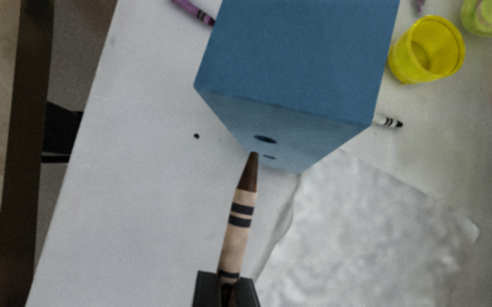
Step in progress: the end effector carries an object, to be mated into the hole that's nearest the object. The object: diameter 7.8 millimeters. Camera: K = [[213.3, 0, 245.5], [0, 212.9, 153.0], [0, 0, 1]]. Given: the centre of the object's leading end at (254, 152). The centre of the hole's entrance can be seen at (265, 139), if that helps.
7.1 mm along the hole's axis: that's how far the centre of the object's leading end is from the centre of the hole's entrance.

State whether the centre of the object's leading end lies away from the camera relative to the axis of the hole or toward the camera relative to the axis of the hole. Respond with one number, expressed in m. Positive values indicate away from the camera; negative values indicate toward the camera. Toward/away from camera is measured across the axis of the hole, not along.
-0.008
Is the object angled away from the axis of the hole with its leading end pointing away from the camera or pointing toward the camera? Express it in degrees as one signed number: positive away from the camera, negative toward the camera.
1
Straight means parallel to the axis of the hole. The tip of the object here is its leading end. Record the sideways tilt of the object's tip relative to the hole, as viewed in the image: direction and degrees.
Left, 4°
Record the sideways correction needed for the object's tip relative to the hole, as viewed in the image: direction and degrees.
Right, 4°
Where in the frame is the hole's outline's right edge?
(277, 142)
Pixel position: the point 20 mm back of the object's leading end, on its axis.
(242, 208)
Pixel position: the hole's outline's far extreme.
(264, 141)
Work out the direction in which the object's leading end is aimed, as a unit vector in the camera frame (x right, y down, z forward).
[0.22, -0.97, 0.13]
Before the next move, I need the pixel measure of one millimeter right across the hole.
2.5
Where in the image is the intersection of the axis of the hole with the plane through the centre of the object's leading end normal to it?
(260, 156)
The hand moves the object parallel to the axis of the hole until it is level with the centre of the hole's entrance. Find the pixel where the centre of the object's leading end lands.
(260, 133)
